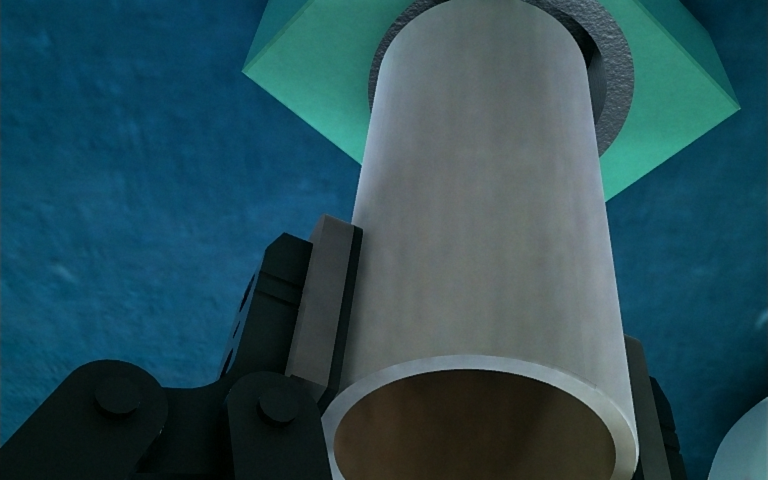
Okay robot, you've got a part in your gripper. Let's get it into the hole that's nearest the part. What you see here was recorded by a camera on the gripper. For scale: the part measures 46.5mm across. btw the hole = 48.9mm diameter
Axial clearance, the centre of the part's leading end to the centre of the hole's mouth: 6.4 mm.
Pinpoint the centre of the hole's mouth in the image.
(499, 95)

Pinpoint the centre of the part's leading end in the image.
(481, 91)

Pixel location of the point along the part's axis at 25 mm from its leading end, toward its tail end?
(479, 159)

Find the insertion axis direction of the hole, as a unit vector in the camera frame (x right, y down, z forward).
[0.07, -0.65, 0.76]

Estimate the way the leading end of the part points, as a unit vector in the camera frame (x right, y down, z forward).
[0.09, -0.67, 0.74]

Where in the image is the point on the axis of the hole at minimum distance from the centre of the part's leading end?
(499, 110)

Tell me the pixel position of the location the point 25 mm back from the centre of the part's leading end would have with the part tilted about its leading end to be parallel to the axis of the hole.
(482, 156)

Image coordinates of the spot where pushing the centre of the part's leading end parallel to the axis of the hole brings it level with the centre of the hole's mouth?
(480, 77)

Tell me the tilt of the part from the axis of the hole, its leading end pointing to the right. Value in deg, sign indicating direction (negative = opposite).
1

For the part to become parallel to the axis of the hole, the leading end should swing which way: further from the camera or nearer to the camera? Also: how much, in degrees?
further, 2 deg

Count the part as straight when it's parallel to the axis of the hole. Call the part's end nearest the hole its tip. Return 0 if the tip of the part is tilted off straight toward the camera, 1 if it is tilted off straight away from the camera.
0

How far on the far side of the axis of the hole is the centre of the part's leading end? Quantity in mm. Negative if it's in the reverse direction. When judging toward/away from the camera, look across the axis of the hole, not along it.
-5
